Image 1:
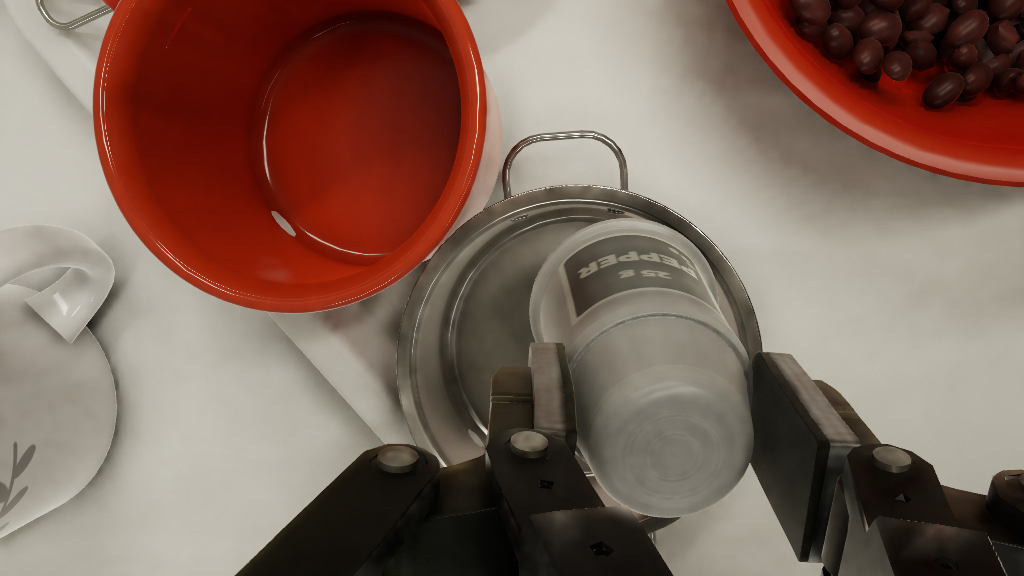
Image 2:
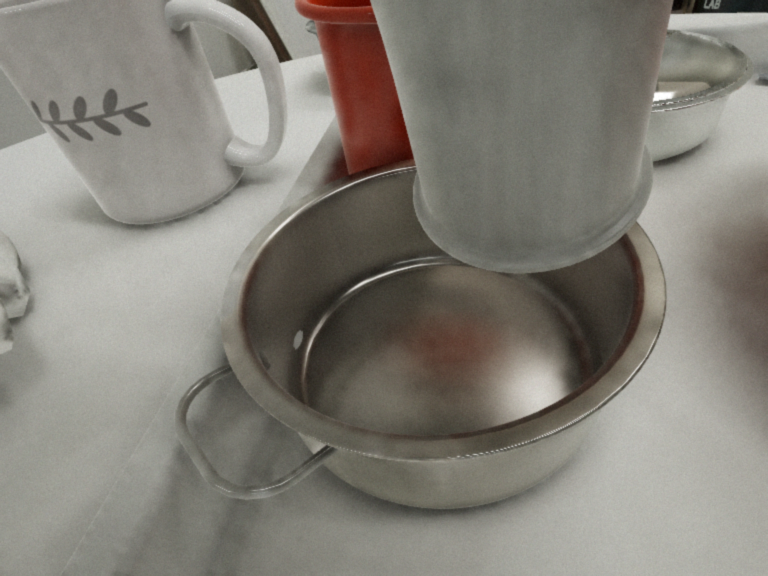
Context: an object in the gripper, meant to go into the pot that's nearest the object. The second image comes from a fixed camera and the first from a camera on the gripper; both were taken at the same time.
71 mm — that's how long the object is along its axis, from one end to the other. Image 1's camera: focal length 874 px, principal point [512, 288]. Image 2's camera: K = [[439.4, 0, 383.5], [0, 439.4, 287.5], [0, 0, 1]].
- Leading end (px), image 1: [622, 307]
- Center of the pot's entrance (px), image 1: [576, 368]
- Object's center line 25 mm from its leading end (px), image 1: [636, 347]
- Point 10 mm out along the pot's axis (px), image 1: [575, 375]
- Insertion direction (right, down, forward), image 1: [0.10, -0.08, 0.99]
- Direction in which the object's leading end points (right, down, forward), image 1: [-0.01, -0.34, 0.94]
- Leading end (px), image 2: [523, 182]
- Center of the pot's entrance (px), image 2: [426, 256]
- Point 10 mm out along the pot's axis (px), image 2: [422, 222]
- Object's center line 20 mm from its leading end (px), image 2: [520, 100]
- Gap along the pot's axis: 15.7 mm
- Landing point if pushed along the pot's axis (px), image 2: [519, 241]
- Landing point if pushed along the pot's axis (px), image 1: [621, 301]
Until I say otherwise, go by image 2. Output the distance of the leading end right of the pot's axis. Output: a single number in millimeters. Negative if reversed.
21.4
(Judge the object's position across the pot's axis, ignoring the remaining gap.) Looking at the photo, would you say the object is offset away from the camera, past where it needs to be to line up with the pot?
Yes
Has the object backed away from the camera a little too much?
Yes
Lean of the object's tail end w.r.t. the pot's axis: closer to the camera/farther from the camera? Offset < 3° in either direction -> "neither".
Closer
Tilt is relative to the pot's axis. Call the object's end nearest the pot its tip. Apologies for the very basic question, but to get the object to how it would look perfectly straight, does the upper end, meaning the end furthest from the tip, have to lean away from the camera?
Yes
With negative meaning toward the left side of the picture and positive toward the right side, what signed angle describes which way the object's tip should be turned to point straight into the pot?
-6°
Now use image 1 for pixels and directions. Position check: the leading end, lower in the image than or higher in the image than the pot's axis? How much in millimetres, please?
18.4 mm higher
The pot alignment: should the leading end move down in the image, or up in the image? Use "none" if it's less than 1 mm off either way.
Down
